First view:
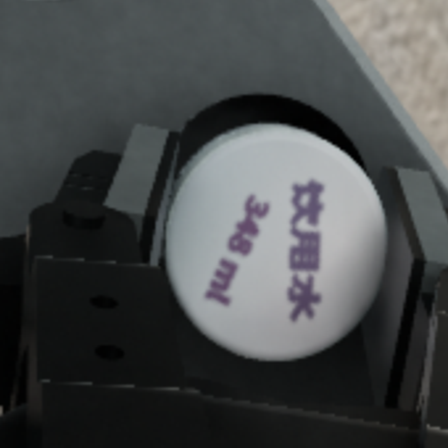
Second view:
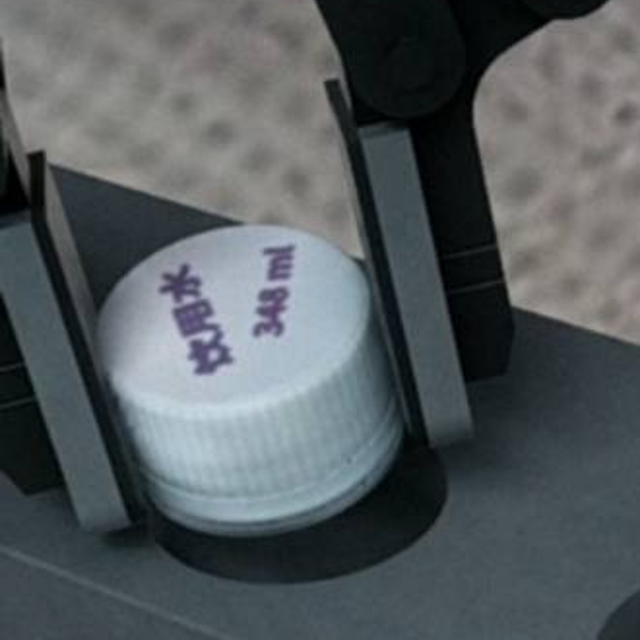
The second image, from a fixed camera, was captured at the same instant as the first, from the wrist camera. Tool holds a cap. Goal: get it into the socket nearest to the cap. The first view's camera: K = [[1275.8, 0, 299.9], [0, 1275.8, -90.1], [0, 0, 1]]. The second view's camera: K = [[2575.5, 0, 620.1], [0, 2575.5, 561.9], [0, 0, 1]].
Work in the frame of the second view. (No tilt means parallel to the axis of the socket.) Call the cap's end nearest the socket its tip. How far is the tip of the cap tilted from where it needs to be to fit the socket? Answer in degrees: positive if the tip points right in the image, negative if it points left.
+6.4°
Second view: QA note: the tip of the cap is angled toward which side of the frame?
Right
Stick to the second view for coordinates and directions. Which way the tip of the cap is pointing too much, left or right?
It points too much to the right.
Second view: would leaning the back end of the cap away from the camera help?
yes
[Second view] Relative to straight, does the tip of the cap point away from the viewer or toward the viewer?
away
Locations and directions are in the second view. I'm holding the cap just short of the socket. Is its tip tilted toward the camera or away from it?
Away from the camera.
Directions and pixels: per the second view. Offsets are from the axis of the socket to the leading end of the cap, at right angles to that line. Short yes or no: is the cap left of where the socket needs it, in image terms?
Yes
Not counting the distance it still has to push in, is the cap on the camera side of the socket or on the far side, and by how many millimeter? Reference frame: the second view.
On the far side, 2 mm.
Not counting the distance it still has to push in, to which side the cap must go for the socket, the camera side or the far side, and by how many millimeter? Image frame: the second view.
To the camera side, 2 mm.
